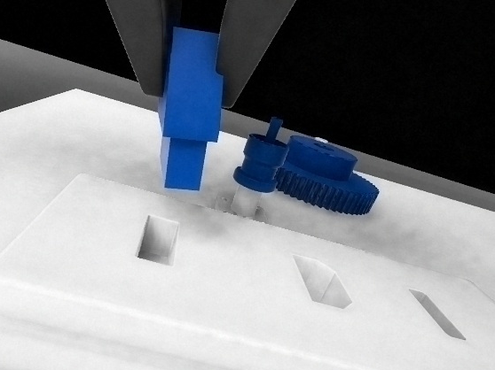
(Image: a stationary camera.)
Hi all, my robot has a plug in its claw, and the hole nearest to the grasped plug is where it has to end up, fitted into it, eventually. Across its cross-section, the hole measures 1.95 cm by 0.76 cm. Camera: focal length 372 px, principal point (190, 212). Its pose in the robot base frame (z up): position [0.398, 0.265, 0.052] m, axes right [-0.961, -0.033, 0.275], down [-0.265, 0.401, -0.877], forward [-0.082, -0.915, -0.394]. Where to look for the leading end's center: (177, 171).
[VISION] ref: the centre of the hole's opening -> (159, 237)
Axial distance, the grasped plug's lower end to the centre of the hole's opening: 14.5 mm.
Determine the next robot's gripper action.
Tilt the plug's back end 7.8° right, pivoting on its leading end. Turn it 9.2° clockwise, as seen from its back end. Move the plug 2.1 mm to the near side. Then guide it straight in.

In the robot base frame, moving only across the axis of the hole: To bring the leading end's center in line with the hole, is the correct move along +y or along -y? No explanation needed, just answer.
+y

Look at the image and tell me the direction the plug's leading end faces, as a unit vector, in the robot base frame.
[-0.14, -0.03, -0.99]

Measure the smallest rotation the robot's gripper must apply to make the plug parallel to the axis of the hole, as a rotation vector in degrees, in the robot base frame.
[2, -8, 0]

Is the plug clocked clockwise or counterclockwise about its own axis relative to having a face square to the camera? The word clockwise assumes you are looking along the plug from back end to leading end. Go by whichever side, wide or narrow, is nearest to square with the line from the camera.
counterclockwise

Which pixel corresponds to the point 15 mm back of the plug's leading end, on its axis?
(187, 96)

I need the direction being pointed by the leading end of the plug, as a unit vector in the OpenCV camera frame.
[-0.14, 0.89, 0.43]

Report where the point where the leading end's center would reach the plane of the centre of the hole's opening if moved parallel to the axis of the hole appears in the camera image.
(160, 232)

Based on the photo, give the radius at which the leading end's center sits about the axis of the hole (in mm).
2.1
